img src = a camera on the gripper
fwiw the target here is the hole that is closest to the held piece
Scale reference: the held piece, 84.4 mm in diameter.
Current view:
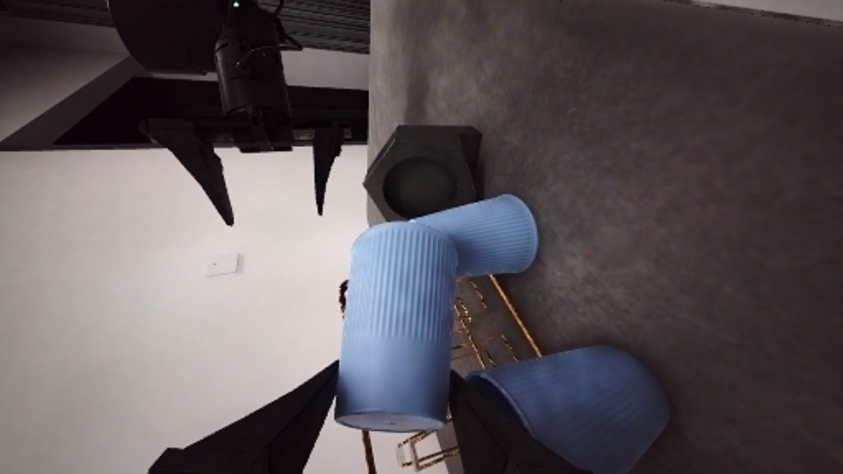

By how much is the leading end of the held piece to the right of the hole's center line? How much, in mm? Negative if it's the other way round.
-9.4
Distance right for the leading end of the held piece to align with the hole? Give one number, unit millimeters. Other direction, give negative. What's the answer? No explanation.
9.4
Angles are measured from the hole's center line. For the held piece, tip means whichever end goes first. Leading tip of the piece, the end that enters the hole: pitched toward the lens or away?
Toward the lens
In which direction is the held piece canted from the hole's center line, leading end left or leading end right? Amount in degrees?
1° left
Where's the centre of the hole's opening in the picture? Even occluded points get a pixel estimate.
[420, 192]
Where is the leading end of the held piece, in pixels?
[404, 259]
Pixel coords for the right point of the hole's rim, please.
[458, 195]
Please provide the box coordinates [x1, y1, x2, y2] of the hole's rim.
[382, 156, 458, 221]
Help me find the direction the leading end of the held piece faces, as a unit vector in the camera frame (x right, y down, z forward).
[0.02, -0.71, 0.70]
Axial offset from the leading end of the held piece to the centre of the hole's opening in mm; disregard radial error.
Can't tell exactly from this far: roughly 89 to 119 mm. A closer look would help.
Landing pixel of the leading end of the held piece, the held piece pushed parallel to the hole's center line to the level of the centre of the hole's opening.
[412, 185]
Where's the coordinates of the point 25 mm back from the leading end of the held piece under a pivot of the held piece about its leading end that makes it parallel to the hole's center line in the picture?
[402, 285]
